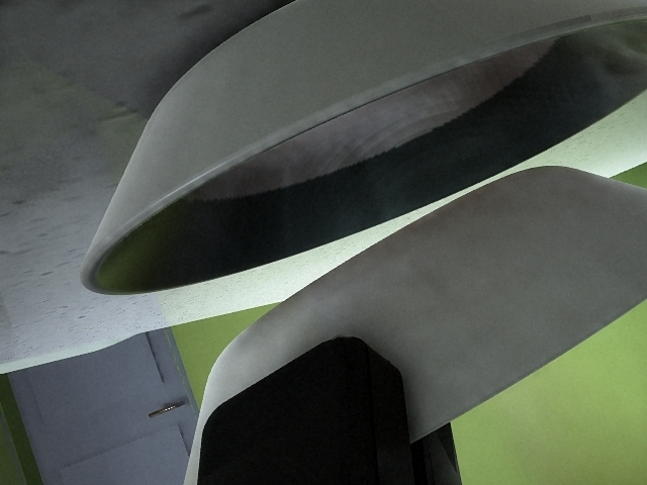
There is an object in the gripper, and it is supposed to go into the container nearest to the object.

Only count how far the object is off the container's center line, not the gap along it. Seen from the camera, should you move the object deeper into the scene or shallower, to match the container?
Shallower

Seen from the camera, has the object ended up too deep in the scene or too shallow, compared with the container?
Too deep

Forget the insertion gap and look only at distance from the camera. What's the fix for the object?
Move it toward the camera.

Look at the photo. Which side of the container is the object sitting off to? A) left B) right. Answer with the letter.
A

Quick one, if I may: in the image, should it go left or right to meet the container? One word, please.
right

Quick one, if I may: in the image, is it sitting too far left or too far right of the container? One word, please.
left

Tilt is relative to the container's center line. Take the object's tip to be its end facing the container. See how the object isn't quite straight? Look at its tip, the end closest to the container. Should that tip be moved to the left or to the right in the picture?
Right

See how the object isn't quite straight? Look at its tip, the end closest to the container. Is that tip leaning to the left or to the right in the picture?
Left

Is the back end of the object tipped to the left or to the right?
right
